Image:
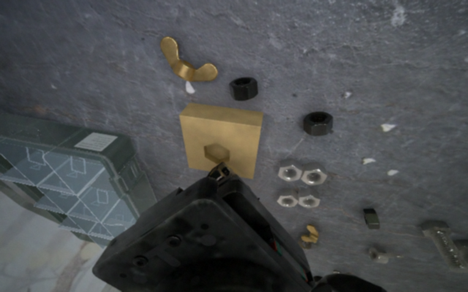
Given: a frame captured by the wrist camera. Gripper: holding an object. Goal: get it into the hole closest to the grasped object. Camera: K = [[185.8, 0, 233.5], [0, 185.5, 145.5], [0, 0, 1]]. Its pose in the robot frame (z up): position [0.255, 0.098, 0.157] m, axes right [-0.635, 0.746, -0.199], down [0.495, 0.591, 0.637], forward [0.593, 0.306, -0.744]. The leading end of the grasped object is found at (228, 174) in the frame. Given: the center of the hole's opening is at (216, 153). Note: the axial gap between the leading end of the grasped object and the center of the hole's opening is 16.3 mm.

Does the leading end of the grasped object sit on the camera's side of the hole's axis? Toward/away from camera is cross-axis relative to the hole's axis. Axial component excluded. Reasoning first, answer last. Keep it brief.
Leading end at (228, 174), hole at (216, 153)
Gap along the axis ≈ 16.3 mm
Pushed straight in, it lands at (231, 162)
Its miss has a component of 3.7 px away from the camera
Scale that way ≈ 0.67 px/mm
Offset = 3.7 / 0.67 = 5.5 mm
Final answer: no

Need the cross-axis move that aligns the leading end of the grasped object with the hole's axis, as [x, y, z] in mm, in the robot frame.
[2.4, -18.1, 0.0]

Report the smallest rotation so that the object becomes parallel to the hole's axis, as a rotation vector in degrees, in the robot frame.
[-4, 7, 0]

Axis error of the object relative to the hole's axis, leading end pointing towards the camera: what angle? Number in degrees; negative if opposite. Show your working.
Leading end at (228, 174)
10 mm back along its center line: (226, 181)
If it were straight, that would be at (225, 182)
The difference has a component of 0.9 px towards the camera
At about 0.66 px/mm, that's 0.9 / 0.66 = 1.4 mm
Its tail end leans asin(1.4 / 10) = 8° that way, so its leading end points away from the camera
Final answer: -8

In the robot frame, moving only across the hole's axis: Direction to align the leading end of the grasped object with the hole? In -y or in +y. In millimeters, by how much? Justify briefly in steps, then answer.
Move right ≈ -17.4 mm, along [-0.42, 0.91, 0.00]
Move away from the camera ≈ -5.5 mm, along [0.91, 0.42, 0.00]
y: -17.4 × 0.91 + -5.5 × 0.42 = -18.1 mm
Final answer: 18.1 mm -y
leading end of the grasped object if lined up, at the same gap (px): (212, 165)
